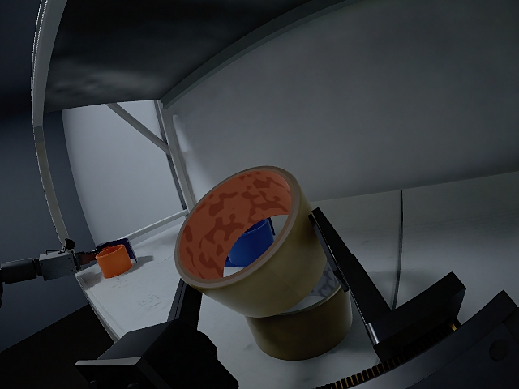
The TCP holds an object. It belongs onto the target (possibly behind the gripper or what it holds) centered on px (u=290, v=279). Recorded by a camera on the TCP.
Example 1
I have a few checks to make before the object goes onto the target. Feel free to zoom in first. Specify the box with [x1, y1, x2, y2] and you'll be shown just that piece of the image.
[80, 109, 360, 389]
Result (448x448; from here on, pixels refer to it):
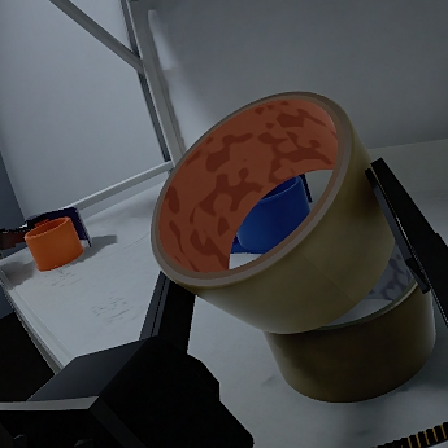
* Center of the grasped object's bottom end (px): (300, 238)
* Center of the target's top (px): (336, 273)
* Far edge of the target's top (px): (323, 237)
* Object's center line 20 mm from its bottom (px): (276, 214)
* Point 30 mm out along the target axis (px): (321, 217)
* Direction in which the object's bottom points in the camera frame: [0.49, 0.66, 0.57]
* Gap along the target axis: 25 mm
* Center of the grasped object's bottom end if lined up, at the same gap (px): (323, 227)
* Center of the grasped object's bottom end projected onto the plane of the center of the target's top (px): (314, 284)

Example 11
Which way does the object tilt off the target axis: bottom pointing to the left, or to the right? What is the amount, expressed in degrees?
16.8° right

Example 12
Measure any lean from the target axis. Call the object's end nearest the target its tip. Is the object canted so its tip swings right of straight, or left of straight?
Right

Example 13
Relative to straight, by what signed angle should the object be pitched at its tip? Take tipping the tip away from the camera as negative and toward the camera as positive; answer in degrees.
+27.7°

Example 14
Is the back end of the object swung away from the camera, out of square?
No

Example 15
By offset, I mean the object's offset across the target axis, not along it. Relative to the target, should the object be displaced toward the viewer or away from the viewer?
Away from the viewer

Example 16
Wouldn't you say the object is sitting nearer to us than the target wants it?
Yes
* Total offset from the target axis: 12 mm
